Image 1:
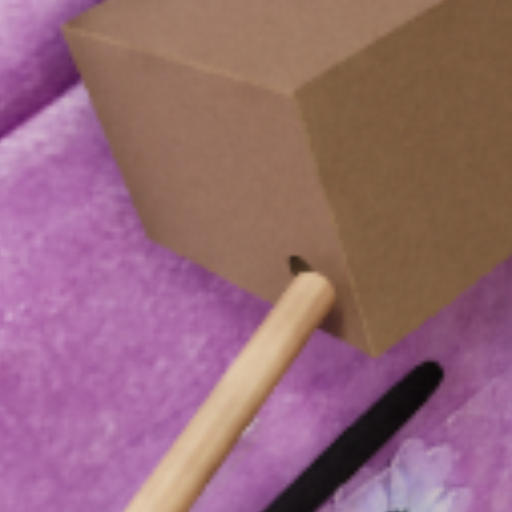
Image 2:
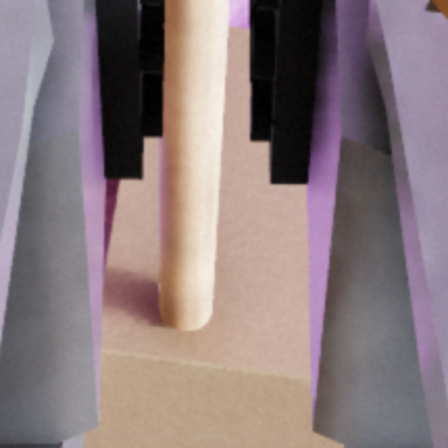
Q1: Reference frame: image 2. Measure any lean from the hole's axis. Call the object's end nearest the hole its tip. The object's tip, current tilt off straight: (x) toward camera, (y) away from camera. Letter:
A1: y
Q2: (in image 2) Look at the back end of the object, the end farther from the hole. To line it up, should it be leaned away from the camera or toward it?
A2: Away
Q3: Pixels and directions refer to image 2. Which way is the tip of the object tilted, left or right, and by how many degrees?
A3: Right, 2.2 degrees
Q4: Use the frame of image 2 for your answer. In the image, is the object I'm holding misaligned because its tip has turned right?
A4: Yes
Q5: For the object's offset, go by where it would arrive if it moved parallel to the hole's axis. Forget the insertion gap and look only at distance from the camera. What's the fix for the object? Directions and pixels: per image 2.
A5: Move it away from the camera.
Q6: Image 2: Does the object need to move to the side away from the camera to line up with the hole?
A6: Yes
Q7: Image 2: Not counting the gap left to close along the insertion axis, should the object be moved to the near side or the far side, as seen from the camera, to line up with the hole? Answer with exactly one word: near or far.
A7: far
